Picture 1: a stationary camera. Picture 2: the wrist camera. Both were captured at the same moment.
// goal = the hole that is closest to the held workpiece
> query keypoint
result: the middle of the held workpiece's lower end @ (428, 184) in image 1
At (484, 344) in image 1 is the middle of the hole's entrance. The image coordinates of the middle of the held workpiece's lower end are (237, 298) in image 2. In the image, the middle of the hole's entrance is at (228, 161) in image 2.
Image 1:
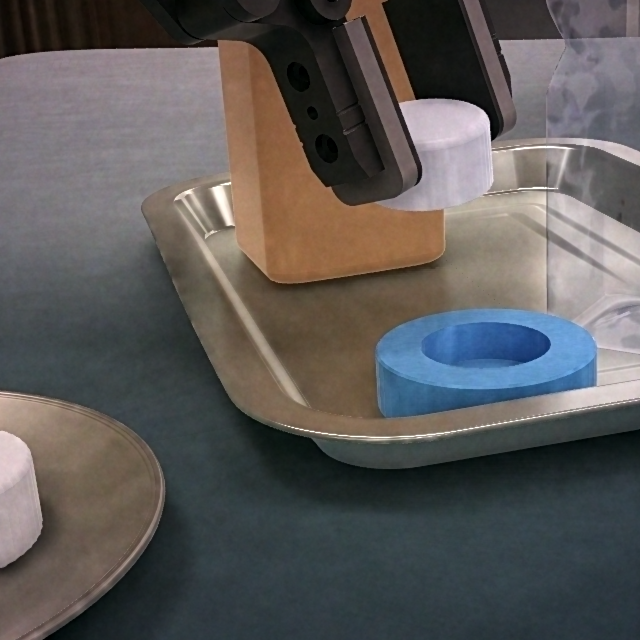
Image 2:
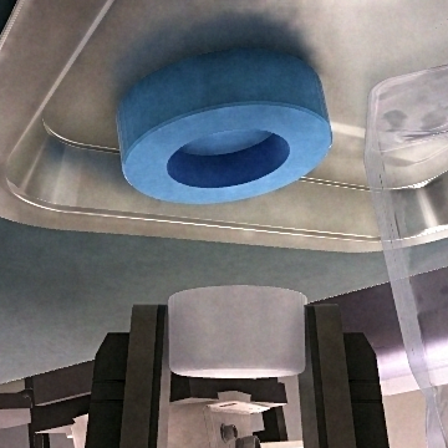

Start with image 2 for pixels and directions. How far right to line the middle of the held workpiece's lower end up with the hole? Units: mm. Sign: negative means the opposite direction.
+3.1

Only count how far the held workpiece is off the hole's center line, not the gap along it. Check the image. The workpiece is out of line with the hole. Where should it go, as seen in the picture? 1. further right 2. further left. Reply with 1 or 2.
1

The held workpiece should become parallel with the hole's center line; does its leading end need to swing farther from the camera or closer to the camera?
farther

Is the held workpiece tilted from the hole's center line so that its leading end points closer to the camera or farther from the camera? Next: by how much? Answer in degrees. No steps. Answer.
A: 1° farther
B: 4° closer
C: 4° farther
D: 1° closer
B

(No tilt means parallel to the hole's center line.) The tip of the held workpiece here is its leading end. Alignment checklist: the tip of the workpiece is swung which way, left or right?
right

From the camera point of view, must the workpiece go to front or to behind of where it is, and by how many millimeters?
To behind, 12.1 mm

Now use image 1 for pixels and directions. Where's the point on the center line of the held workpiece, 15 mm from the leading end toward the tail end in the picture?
(424, 122)

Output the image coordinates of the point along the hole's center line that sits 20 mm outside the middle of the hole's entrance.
(483, 262)

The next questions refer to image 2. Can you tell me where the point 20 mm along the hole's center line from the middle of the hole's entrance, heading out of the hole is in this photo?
(241, 237)

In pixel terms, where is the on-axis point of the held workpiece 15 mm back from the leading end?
(238, 369)

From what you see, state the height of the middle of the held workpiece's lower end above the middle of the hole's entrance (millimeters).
37.7 mm

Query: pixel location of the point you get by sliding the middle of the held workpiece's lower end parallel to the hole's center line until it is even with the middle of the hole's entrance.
(211, 140)

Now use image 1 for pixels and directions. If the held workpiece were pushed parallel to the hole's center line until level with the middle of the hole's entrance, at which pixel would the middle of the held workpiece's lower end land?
(434, 339)
